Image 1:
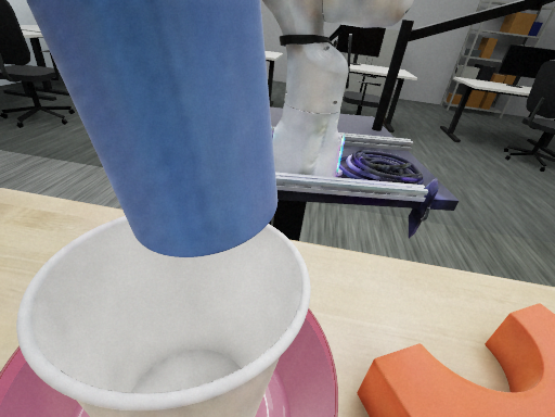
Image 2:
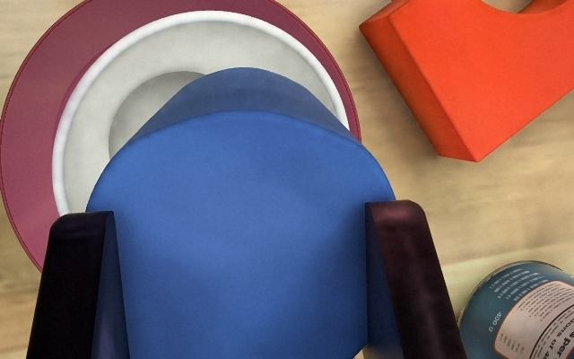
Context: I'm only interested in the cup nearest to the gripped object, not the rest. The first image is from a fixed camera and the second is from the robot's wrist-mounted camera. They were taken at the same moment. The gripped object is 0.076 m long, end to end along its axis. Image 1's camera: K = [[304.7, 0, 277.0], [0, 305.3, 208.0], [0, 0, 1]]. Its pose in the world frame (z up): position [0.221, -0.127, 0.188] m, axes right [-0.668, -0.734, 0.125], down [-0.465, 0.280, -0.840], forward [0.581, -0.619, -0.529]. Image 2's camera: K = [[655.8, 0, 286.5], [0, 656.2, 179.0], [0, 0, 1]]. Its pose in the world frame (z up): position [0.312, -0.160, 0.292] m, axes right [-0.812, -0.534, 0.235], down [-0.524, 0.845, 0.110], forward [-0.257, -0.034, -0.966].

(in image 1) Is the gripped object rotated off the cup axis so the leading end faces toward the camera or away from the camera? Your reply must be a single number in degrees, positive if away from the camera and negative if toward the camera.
2
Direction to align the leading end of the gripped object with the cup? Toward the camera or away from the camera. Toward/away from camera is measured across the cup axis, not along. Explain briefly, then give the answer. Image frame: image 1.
Leading end at [207, 208], cup at [182, 270]
Gap along the axis ≈ 21.8 mm
Pushed straight in, it lands at [207, 265]
Its miss has a component of 3.8 px away from the camera
Scale that way ≈ 2.22 px/mm
Offset = 3.8 / 2.22 = 1.7 mm
So: toward
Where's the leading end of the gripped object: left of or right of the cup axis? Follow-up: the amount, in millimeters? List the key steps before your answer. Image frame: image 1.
Leading end at [207, 208], cup at [182, 270]
Gap along the axis ≈ 21.8 mm
Pushed straight in, it lands at [207, 265]
Its miss has a component of 25.1 px right
Scale that way ≈ 3.29 px/mm
Offset = 25.1 / 3.29 = 7.6 mm
So: right, 7.6 mm
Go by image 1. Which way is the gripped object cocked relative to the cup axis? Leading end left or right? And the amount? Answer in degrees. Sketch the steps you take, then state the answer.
Leading end at [207, 208]
30 mm back along its center line: [182, 100]
If it were straight, that would be at [208, 98]
The difference has a component of 26.2 px left
At about 4.56 px/mm, that's 26.2 / 4.56 = 5.7 mm
Its rear end leans asin(5.7 / 30) = 11° that way, so its leading end points right
So: right, 11°
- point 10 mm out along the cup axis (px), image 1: [181, 245]
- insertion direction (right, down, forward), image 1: [-0.12, 0.84, 0.53]
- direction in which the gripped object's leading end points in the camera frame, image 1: [0.05, 0.80, 0.60]
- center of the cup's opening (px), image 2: [208, 162]
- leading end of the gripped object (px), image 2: [245, 148]
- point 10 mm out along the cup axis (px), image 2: [213, 166]
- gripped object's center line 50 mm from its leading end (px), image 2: [251, 206]
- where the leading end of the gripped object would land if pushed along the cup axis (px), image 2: [230, 143]
